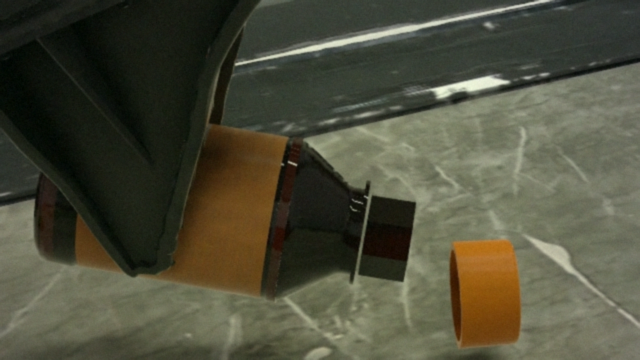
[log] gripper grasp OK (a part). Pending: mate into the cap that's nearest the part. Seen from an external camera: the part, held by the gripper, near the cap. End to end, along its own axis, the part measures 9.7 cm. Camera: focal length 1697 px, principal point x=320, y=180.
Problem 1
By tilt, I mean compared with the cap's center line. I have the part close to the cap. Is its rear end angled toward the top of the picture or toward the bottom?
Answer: Top
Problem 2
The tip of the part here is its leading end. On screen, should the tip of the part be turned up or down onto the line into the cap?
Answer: up
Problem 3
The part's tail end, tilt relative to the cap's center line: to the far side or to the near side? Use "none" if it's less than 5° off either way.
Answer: none
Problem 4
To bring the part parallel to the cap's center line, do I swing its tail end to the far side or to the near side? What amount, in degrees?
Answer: near side, 2°
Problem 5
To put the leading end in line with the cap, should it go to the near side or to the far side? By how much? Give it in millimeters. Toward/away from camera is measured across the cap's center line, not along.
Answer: Unclear from this view: somewhere between 7 mm to the near side and 4 mm to the far side. A closer look or another angle would help.
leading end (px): x=410, y=240
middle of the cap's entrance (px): x=455, y=295
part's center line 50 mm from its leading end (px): x=224, y=208
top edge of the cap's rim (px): x=452, y=248
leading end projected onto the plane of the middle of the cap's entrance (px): x=451, y=238
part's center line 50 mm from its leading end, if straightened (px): x=221, y=252
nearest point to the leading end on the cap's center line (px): x=414, y=297
